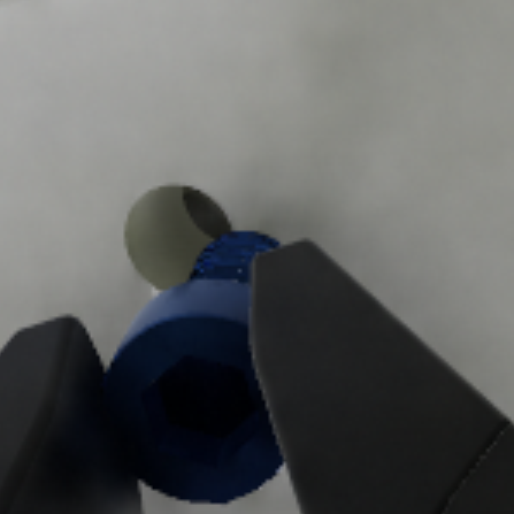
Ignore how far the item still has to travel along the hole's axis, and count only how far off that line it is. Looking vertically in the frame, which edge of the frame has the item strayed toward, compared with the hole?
The bottom edge

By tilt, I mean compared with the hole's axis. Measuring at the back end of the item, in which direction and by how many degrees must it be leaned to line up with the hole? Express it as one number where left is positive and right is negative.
+12°

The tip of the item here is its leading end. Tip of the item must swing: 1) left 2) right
2

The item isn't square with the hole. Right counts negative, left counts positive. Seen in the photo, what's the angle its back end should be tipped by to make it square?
12°

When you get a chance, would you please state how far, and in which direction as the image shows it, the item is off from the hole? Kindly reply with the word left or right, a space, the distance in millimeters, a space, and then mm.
right 6.3 mm
